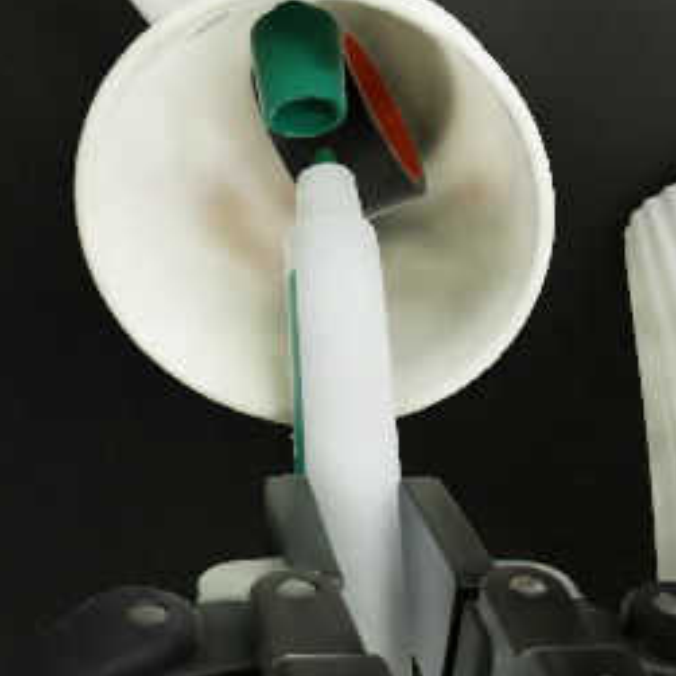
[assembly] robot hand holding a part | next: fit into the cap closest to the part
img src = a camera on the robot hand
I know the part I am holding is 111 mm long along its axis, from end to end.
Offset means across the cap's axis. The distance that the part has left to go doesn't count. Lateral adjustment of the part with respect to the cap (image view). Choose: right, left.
Left
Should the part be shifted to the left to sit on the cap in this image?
Yes
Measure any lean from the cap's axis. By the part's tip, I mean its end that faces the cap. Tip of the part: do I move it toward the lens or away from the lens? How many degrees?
Toward the lens, 7.2°
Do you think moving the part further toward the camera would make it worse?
No
